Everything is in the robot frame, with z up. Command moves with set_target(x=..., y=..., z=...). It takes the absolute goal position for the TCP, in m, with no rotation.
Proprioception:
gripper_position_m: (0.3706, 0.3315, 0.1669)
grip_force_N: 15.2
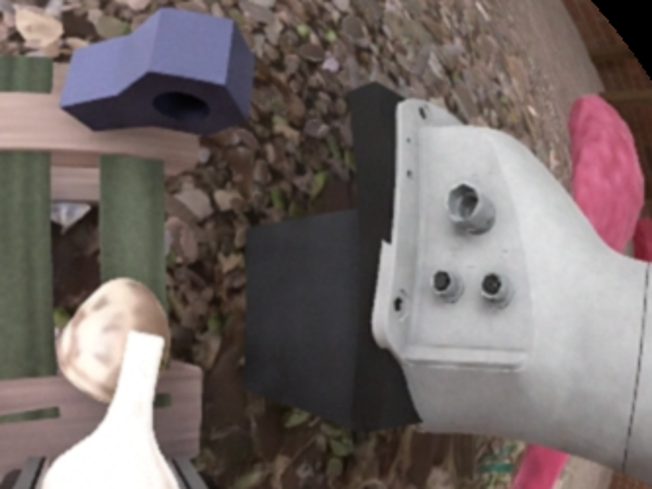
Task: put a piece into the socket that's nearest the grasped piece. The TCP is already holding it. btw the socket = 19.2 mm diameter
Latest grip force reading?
15.2 N

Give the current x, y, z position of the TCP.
(0.3706, 0.3315, 0.1669)
